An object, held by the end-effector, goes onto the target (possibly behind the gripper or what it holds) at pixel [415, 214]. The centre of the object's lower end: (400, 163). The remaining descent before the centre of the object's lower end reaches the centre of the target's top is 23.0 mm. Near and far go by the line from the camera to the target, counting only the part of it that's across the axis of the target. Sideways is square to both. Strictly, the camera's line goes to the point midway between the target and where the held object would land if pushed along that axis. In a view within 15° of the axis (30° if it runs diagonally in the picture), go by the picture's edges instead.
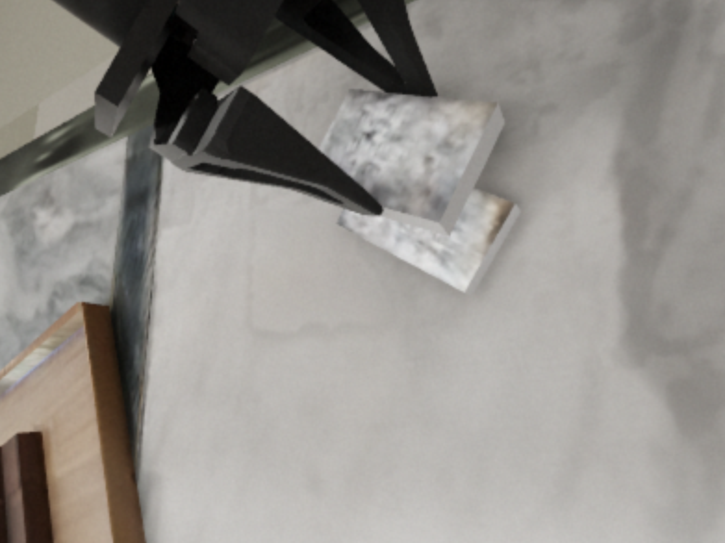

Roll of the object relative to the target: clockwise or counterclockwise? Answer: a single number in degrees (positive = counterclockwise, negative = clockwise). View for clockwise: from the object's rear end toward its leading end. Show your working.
Across its leading end, its midline runs from (375, 214) to (426, 113)
Matched to the target, that would run from (369, 212) to (432, 114)
So it's rolled about 8° counterclockwise
So: 8
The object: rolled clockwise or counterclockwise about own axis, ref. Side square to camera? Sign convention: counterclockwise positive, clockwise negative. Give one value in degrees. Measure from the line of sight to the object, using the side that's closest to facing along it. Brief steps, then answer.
Across its leading end, its midline runs from (375, 214) to (426, 113)
Square to the camera, that would run from (355, 200) to (449, 124)
So it's rolled about 32° counterclockwise
So: 32
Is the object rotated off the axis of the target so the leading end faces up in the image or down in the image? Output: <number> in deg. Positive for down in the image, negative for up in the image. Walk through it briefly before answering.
Leading end at (400, 163)
10 mm back along its center line: (391, 150)
If it were straight, that would be at (390, 153)
The difference has a component of 3.0 px up in the image
At about 2.51 px/mm, that's 3.0 / 2.51 = 1.2 mm
Its rear end leans asin(1.2 / 10) = 7° that way, so its leading end points down in the image
So: 7
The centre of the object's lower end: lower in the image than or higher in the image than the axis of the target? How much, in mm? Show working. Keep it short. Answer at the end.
Leading end at (400, 163), target at (415, 214)
Gap along the axis ≈ 23.0 mm
Pushed straight on, it lands at (422, 183)
Its miss has a component of 28.1 px up in the image
Scale that way ≈ 2.19 px/mm
Offset = 28.1 / 2.19 = 12.8 mm
So: 12.8 mm higher
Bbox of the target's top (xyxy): [335, 148, 516, 293]
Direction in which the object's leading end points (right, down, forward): [0.50, 0.30, 0.81]
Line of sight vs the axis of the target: 31°
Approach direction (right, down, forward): [0.54, 0.17, 0.83]
